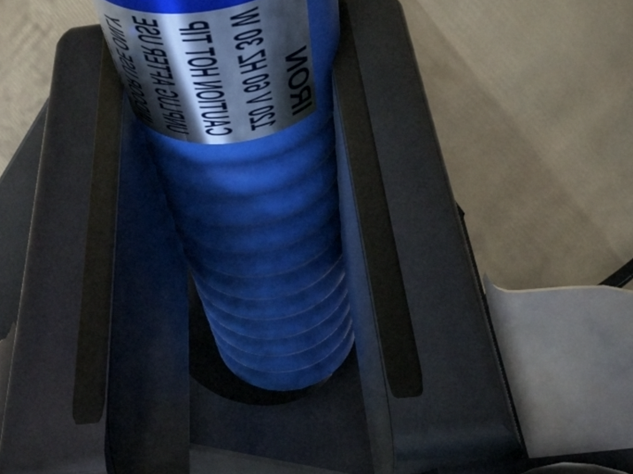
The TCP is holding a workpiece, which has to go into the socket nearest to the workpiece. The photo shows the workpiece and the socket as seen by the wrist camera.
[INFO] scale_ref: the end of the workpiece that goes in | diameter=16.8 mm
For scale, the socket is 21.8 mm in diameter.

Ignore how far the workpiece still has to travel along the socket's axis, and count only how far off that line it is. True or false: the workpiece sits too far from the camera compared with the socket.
False
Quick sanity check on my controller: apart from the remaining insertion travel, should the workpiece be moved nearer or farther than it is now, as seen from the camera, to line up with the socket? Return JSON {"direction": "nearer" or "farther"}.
{"direction": "farther"}
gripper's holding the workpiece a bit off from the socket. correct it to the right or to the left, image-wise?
to the left
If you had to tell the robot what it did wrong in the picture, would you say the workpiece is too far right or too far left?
I'd say it's too far right.
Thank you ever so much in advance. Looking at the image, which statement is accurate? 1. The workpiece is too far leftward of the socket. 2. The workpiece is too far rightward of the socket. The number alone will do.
2
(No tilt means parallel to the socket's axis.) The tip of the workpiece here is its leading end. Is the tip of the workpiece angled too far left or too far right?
Too far right
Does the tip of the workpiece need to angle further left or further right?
Further left
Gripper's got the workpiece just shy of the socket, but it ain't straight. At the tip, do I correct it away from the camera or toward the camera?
Toward
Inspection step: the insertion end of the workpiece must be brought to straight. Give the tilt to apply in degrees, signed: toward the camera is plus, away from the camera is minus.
7°
